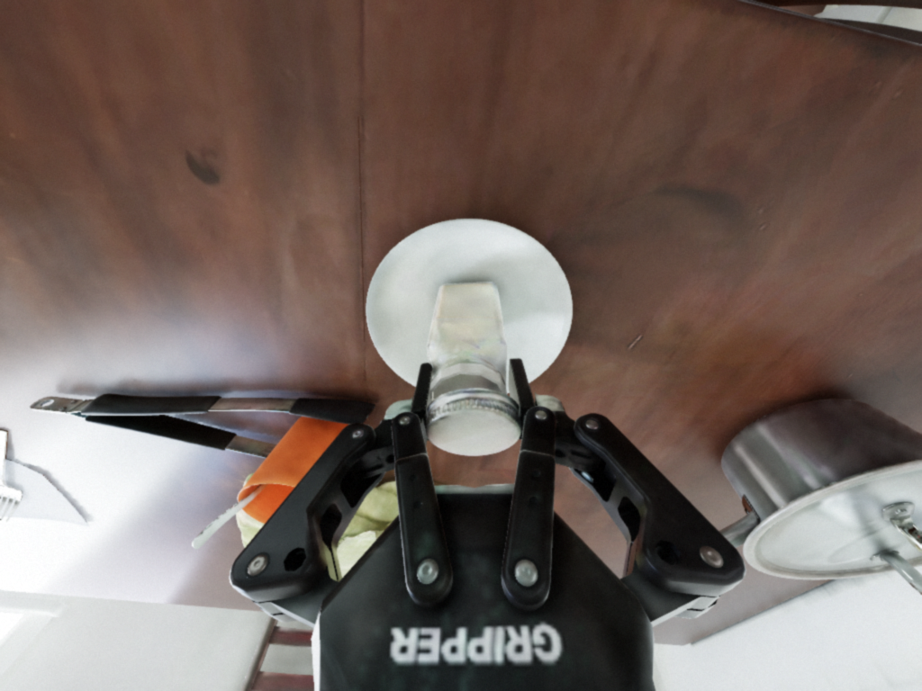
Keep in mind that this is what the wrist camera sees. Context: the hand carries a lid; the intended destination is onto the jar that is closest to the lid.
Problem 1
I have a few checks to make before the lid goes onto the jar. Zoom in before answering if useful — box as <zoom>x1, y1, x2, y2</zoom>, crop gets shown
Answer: <zoom>390, 310, 570, 490</zoom>
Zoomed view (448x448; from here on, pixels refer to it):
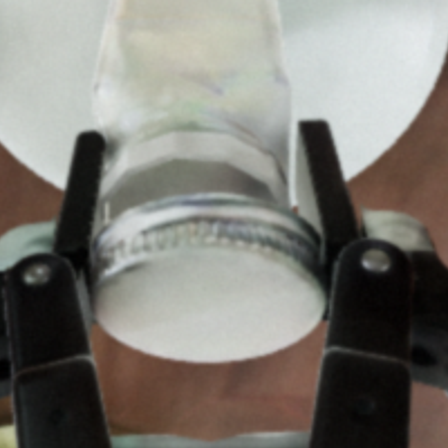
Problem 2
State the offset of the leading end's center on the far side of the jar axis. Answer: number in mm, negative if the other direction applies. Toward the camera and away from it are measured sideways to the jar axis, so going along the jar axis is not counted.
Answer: 1.6
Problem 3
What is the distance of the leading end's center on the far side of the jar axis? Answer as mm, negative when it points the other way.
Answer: 1.6
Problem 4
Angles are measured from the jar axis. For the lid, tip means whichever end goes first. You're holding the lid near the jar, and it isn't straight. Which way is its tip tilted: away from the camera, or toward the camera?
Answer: toward
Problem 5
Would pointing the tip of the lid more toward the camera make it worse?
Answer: Yes
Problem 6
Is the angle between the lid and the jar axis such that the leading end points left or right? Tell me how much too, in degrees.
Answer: 0 degrees
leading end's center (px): [207, 262]
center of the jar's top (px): [193, 228]
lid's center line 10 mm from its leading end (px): [208, 310]
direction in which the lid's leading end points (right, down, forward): [0.02, -0.71, 0.71]
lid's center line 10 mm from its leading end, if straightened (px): [208, 304]
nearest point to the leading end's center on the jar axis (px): [193, 256]
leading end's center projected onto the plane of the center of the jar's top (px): [207, 234]
